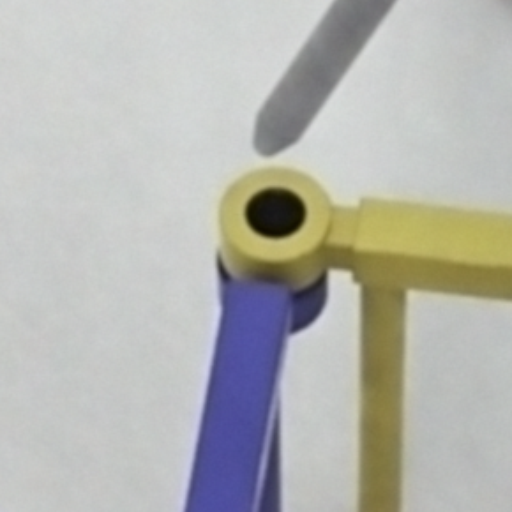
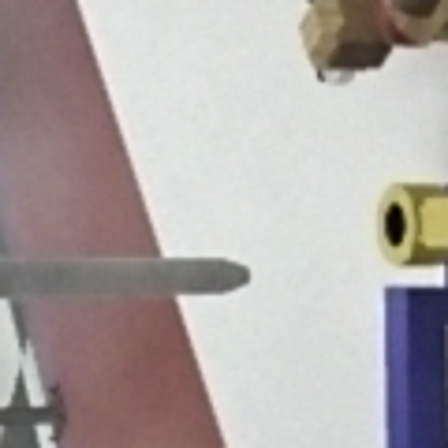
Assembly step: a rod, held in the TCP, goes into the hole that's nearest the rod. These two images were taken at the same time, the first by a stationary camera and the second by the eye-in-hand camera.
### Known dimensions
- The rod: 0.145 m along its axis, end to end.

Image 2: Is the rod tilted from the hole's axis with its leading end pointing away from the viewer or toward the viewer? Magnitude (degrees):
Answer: Away, 20°
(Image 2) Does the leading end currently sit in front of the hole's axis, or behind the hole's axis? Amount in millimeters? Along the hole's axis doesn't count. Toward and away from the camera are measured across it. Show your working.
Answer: Image 2: leading end at (243, 275), hole at (394, 224)
Image 1: leading end at (265, 145), hole at (275, 213)
Let g be the gap along the axis, d the offset away from image 2's camera, and s the offset downward in image 2
s ≈ 8.2 mm
In image 2 it looks 23.9 mm out along the axis: 0.88 g + 0.47 d - 0.01 s = 23.9
In image 1 it looks -1.1 mm across the axis (right is positive): -0.99 d - 0.16 s = -1.1
Solving: g = 27.4 mm, d = -0.2 mm
=> In front, 0.2 mm
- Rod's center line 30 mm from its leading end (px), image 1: (352, 18)
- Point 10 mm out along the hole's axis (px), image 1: (275, 167)
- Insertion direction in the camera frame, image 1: [-0.02, 0.52, 0.85]
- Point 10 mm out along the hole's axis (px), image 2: (339, 224)
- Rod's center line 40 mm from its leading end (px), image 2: (43, 278)
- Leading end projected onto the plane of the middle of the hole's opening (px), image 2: (396, 274)
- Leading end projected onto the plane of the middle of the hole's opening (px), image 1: (267, 269)
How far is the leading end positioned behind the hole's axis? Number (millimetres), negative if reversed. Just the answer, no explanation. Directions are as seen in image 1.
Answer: -8.1
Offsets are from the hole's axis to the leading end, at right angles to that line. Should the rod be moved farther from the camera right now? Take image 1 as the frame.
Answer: Yes
